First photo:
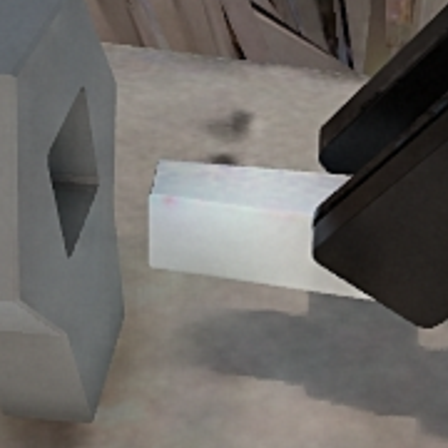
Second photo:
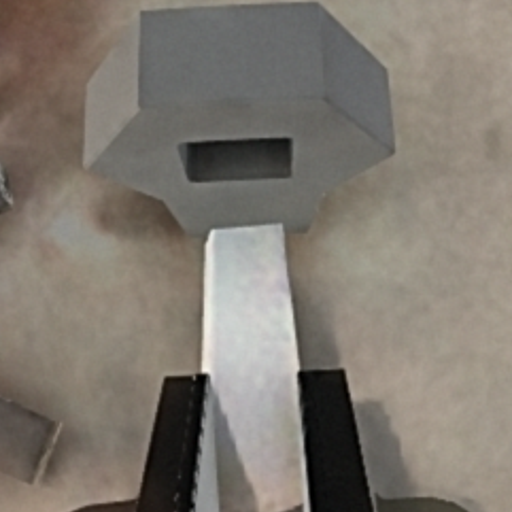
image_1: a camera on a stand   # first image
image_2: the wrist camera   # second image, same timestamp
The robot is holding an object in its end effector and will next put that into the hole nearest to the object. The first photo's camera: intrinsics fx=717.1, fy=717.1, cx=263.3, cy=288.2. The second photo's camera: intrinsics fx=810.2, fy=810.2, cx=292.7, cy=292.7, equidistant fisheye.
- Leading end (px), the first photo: (150, 212)
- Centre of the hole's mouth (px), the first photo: (76, 172)
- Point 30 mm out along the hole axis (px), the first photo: (301, 191)
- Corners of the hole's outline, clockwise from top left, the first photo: (84, 81), (99, 185), (68, 263), (45, 156)
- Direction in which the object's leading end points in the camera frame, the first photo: [-0.99, -0.11, 0.00]
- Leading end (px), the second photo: (242, 232)
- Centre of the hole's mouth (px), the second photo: (238, 161)
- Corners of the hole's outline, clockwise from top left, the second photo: (175, 142), (296, 136), (294, 178), (188, 183)
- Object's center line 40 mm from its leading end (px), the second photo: (256, 494)
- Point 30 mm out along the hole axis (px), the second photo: (246, 359)
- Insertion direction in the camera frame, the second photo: [-0.05, -0.98, 0.20]
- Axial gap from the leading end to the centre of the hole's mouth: 9.5 mm
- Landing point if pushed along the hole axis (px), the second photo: (240, 174)
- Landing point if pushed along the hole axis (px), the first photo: (82, 206)

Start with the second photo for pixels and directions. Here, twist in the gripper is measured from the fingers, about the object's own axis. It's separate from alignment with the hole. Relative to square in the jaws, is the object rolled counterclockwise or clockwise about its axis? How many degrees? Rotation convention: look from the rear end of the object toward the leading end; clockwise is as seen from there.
Clockwise, 11 deg

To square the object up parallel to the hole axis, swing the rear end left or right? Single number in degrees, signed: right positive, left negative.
0

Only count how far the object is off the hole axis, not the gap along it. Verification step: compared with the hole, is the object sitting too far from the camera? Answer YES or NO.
YES

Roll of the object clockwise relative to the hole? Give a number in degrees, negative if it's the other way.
10

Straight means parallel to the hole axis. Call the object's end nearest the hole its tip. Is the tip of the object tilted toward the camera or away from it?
toward

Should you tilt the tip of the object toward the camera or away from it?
away
